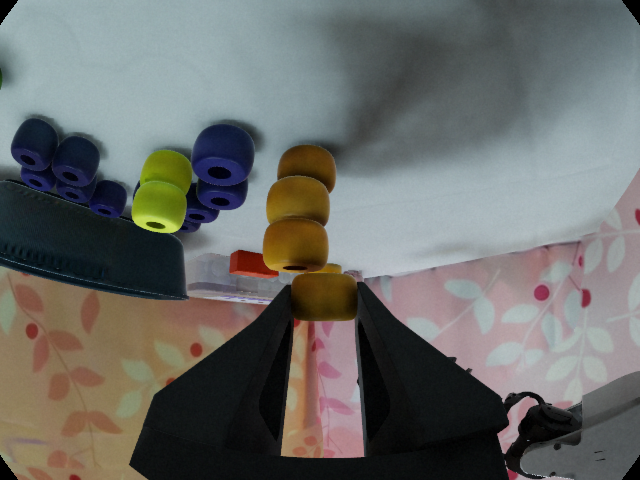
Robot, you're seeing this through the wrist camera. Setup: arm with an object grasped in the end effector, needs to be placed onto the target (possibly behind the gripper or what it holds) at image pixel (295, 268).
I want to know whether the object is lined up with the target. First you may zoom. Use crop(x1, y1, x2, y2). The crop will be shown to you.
crop(220, 190, 440, 410)
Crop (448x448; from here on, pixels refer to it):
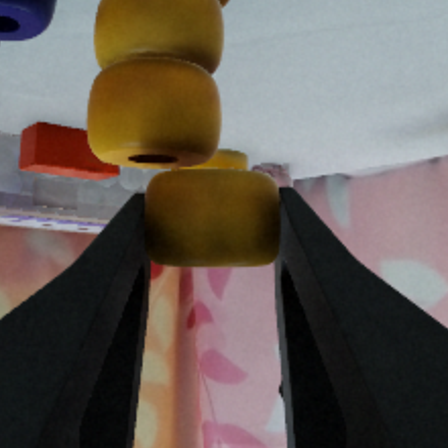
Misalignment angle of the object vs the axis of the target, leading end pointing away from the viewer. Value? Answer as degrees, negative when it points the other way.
-3
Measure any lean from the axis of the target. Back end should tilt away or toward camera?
toward
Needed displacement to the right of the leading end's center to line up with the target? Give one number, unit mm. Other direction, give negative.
-12
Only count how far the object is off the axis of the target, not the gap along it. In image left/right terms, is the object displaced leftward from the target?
No
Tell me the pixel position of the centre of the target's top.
(153, 159)
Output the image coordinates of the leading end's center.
(213, 175)
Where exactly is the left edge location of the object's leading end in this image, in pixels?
(150, 174)
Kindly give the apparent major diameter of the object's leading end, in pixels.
125 px
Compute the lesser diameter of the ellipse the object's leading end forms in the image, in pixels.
15 px
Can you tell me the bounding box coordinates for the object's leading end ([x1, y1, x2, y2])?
[150, 166, 275, 181]
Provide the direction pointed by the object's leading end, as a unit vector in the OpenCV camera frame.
[0.01, -0.97, 0.25]
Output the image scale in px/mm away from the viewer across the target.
1.0
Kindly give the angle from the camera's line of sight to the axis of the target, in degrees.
79°
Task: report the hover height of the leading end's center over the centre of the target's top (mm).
3 mm
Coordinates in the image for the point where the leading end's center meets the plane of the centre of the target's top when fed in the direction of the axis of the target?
(213, 159)
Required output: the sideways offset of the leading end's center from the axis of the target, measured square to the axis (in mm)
12 mm
